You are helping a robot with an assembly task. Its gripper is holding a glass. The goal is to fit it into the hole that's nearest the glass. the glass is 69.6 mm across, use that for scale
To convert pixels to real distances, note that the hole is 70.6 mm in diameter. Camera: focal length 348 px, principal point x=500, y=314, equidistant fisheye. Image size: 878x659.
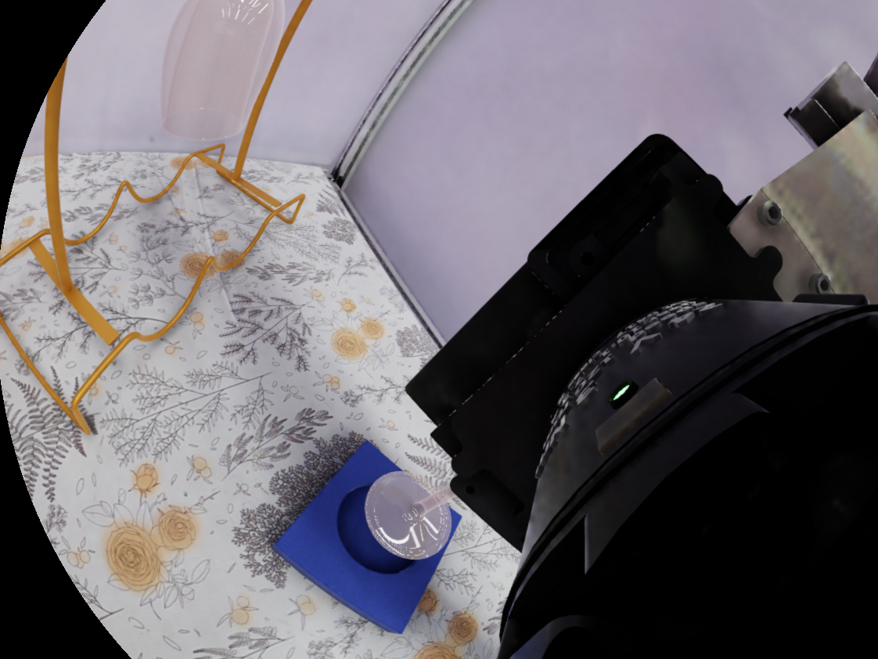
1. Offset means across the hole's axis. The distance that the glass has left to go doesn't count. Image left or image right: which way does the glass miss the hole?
Image right
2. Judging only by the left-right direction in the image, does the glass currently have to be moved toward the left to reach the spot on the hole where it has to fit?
Yes
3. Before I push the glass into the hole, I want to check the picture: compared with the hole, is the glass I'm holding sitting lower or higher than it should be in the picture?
higher
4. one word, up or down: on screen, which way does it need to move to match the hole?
down
